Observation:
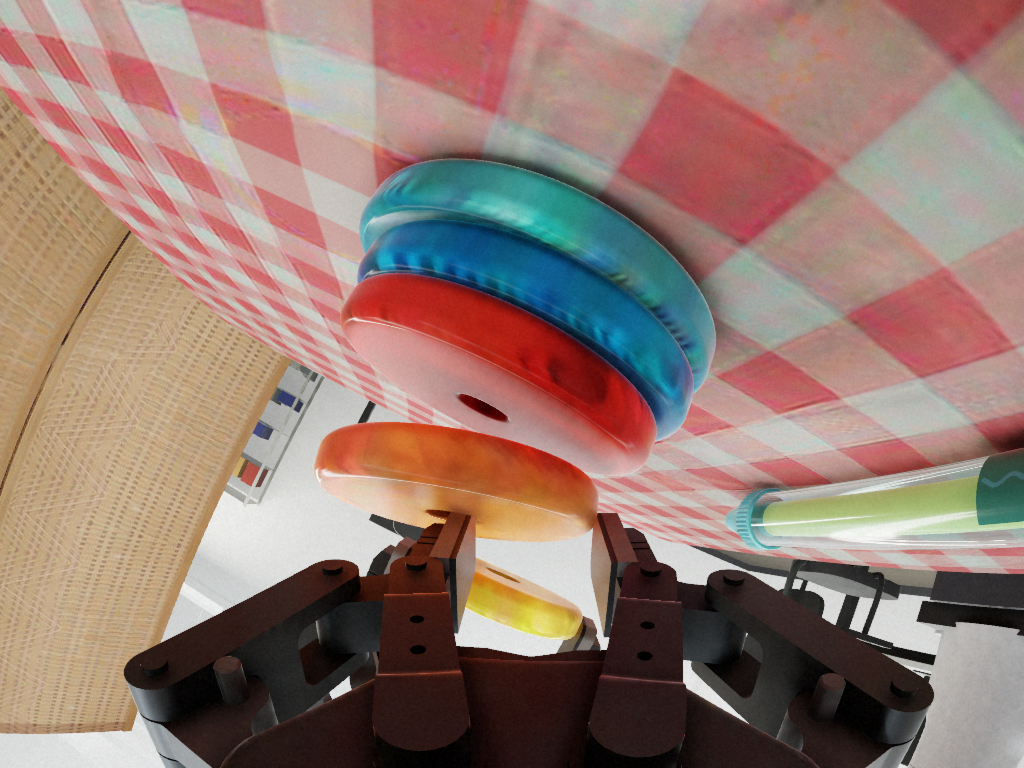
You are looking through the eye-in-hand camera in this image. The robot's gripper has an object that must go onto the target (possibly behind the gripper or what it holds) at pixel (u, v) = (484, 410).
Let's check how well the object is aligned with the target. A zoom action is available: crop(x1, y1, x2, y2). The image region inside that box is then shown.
crop(130, 170, 630, 670)
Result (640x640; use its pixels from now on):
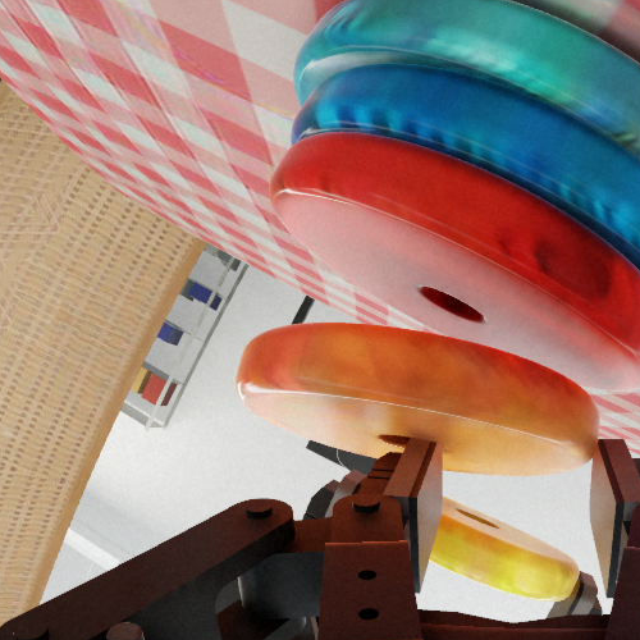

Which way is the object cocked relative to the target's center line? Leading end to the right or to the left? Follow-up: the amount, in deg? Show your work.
Leading end at (421, 385)
10 mm back along its center line: (414, 424)
If it were straight, that would be at (403, 421)
The difference has a component of 10.6 px to the right
At about 4.14 px/mm, that's 10.6 / 4.14 = 2.6 mm
Its rear end leans asin(2.6 / 10) = 15° that way, so its leading end points to the left
Answer: left, 15°

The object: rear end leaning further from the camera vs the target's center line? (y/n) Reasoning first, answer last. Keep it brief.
If it were straight, the object would be seen about 86° from end-on
It's seen about 75° from end-on
Its rear end leans 86 - 75 = 11° nearer to the camera, so its leading end points further from the camera
Answer: no

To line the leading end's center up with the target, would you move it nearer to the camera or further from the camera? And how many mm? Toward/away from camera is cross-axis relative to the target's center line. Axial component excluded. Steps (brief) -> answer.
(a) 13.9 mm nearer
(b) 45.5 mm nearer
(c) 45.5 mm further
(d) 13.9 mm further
Leading end at (421, 385), target at (454, 308)
Gap along the axis ≈ 18.2 mm
Pushed straight on, it lands at (453, 319)
Its miss has a component of 10.7 px further from the camera
Scale that way ≈ 0.77 px/mm
Offset = 10.7 / 0.77 = 13.9 mm
Answer: a

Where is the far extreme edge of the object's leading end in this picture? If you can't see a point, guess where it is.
(412, 418)

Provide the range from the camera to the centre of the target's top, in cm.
15.0 cm

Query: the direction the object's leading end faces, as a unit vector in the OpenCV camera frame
[0.14, -0.89, 0.42]

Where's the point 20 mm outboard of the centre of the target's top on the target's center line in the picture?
(416, 386)
